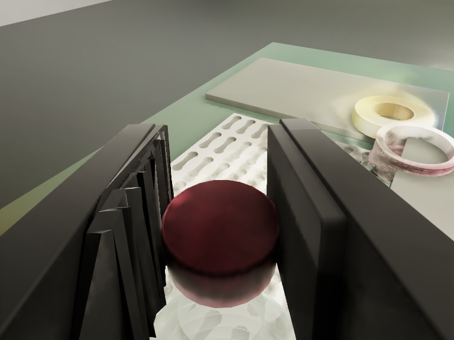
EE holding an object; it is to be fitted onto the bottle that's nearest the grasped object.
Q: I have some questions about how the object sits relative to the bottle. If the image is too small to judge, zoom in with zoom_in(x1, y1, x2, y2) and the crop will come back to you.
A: zoom_in(150, 120, 370, 340)
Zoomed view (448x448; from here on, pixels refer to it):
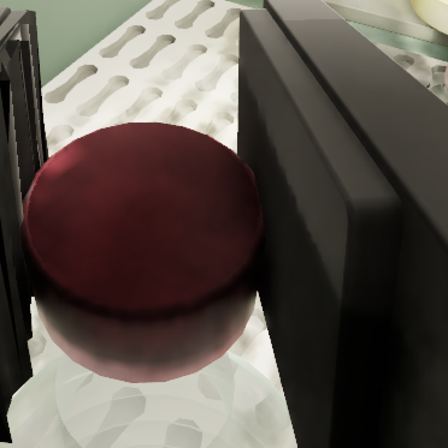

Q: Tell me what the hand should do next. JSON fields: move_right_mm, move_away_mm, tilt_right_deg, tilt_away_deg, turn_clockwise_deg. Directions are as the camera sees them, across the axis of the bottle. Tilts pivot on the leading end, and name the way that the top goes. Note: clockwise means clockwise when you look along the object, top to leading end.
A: {"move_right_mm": -0.6, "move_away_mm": -3.9, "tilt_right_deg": 0, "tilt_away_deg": 6, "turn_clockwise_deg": 0}

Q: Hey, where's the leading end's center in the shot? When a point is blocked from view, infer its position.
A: [146, 278]

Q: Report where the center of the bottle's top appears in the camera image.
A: [144, 377]

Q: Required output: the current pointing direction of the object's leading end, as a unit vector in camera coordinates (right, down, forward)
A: [0.01, 0.73, 0.69]

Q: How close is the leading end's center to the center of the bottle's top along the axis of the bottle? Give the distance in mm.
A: 14.0 mm

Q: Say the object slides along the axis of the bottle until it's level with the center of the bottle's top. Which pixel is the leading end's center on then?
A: [148, 348]
